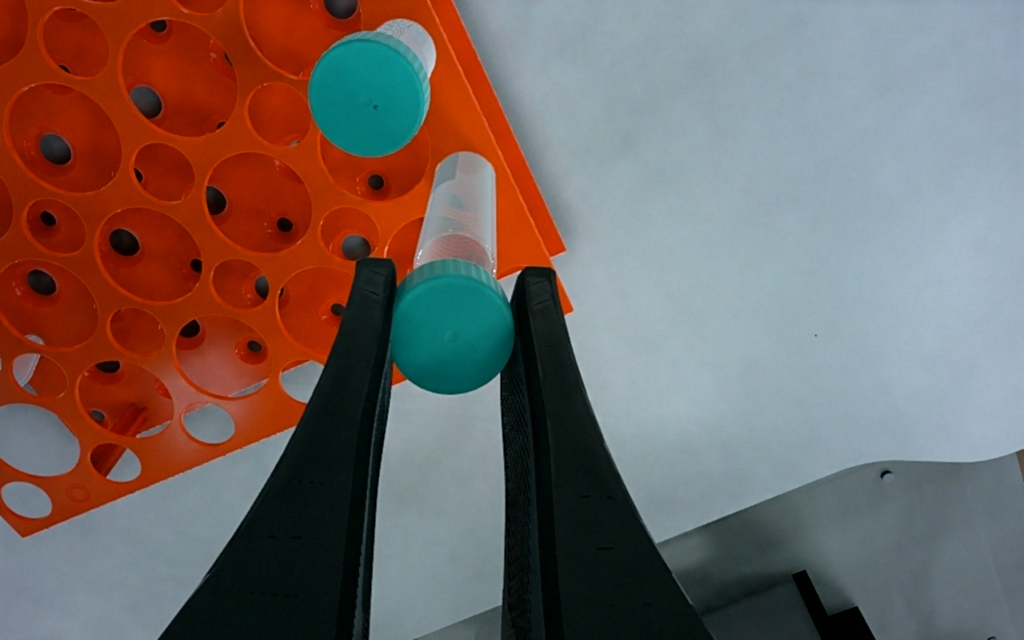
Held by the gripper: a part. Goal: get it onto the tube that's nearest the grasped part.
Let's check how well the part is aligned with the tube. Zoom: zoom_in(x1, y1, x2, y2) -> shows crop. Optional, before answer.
zoom_in(320, 200, 530, 410)
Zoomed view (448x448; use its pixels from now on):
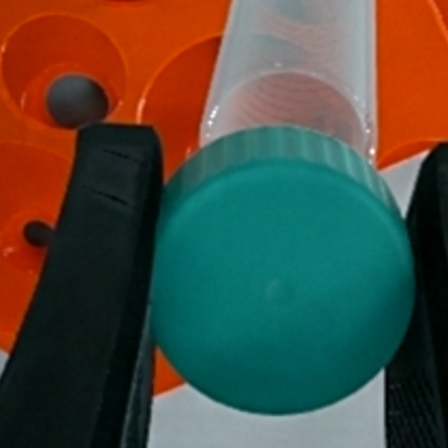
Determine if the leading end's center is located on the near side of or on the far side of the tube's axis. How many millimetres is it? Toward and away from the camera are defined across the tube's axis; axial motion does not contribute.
0 mm
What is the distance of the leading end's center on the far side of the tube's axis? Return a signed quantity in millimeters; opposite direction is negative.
0
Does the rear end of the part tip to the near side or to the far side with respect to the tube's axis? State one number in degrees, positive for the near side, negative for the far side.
9
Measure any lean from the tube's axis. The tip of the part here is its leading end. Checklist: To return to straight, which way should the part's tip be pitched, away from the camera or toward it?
The tip should be pitched 9° toward the camera.
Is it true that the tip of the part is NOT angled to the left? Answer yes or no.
no
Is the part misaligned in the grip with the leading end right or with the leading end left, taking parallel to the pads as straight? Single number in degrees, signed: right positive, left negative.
-1
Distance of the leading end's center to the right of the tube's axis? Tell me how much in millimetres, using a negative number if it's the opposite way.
0
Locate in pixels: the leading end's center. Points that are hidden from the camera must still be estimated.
[276, 250]
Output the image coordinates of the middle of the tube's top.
[288, 145]
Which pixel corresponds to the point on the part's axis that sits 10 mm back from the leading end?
[280, 290]
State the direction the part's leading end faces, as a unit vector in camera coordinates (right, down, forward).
[-0.11, -0.31, 0.94]
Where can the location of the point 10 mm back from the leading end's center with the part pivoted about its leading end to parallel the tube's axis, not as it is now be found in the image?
[268, 309]
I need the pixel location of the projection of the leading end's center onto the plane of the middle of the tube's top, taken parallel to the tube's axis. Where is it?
[289, 149]
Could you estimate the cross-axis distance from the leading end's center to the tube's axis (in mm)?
0
